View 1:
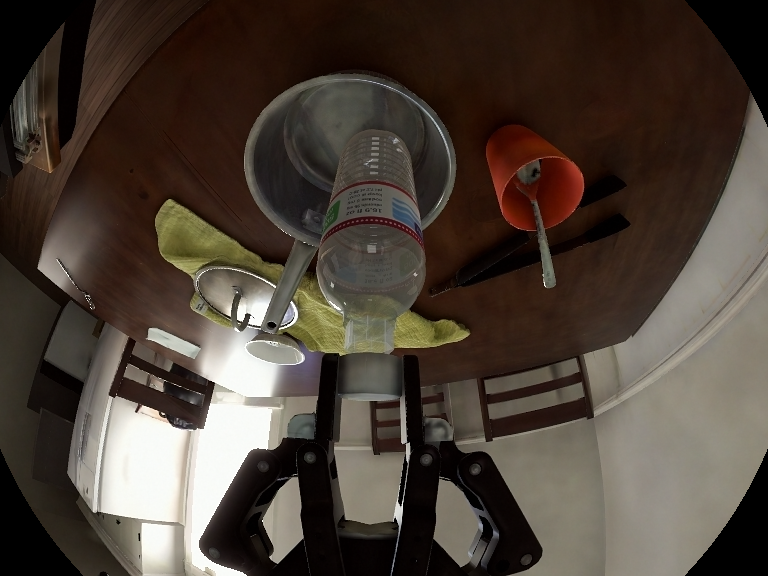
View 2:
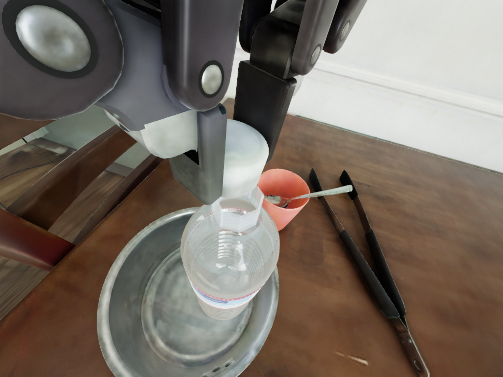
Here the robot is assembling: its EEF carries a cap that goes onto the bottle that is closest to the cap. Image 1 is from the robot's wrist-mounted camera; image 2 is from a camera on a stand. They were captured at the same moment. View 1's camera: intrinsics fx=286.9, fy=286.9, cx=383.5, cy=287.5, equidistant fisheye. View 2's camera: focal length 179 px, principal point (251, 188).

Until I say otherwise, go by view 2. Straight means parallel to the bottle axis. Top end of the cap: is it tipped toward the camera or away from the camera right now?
toward
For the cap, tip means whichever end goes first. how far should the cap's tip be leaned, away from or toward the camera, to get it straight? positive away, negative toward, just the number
-4°
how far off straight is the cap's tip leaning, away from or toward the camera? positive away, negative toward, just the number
+4°
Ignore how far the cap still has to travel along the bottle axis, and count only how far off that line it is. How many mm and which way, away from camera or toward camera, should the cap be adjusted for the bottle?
6 mm toward the camera.
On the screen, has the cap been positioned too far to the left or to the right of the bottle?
It has been positioned too far to the left.
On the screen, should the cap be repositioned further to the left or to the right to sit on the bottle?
It should be repositioned further to the right.
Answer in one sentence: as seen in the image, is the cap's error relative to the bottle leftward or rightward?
Its error is leftward.
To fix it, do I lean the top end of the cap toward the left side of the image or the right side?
Left side
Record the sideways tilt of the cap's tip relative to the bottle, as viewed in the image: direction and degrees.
Left, 5°
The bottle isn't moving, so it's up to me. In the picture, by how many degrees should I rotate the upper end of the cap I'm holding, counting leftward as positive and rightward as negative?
5°
